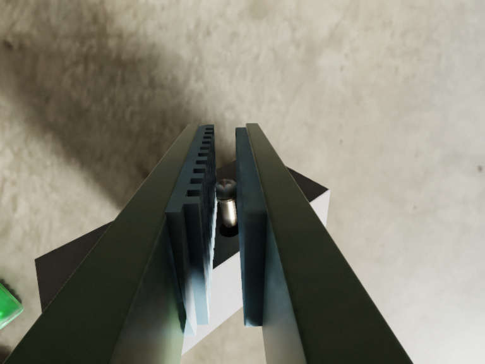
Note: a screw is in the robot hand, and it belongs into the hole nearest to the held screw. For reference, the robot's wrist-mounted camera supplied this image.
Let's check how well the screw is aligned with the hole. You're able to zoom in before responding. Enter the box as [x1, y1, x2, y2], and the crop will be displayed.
[190, 150, 290, 250]
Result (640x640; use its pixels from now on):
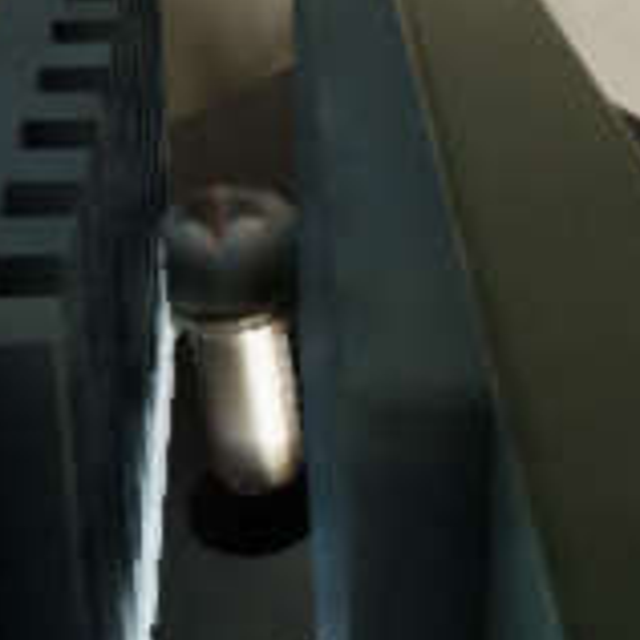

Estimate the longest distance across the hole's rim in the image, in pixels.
144 px

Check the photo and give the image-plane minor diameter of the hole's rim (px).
103 px

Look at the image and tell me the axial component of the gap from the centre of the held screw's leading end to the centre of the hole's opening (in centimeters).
0.06 cm

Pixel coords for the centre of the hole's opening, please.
(255, 503)

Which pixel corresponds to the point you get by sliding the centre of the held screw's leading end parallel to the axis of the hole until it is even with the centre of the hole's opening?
(261, 473)

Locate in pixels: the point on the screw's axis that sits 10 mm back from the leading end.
(235, 316)

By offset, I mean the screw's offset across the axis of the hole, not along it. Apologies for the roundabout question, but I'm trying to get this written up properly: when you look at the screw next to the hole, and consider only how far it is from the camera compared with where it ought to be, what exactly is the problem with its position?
It's too far from the camera

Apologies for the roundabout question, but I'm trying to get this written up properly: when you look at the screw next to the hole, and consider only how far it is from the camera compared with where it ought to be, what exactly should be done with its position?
Move it closer to the camera

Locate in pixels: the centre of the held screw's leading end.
(259, 464)

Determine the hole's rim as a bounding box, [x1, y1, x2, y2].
[184, 452, 327, 557]

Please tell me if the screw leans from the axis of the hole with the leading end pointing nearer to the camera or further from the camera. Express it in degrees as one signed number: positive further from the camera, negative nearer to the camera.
-1

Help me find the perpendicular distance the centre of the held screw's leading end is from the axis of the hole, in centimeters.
0.21 cm
